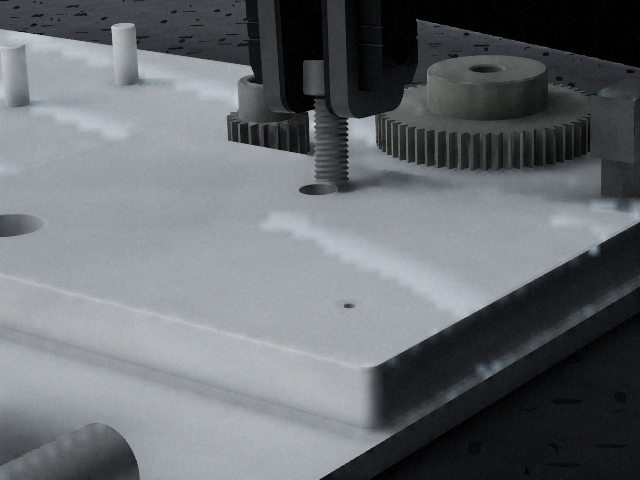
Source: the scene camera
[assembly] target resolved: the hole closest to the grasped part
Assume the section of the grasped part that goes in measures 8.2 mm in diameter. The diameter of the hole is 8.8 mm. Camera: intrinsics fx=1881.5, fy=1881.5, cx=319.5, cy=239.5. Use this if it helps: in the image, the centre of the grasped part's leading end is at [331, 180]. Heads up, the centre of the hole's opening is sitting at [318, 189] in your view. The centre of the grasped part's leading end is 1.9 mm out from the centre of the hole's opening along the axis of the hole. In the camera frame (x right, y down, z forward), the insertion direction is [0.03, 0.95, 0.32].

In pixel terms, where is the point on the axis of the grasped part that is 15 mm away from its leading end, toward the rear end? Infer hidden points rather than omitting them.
[331, 116]
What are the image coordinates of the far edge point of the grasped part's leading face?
[331, 179]
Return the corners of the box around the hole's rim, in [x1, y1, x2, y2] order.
[299, 183, 337, 194]
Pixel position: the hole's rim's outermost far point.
[318, 183]
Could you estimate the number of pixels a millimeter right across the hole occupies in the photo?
4.3
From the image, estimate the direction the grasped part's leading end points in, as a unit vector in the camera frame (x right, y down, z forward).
[0.01, 1.00, 0.10]
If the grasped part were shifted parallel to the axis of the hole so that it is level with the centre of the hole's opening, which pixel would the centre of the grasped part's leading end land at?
[331, 188]
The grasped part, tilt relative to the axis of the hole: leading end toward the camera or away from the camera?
toward
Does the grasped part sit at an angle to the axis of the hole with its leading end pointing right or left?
left
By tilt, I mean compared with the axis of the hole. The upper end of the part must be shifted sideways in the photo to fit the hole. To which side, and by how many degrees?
Left, 2°
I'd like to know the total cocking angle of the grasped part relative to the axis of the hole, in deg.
13°
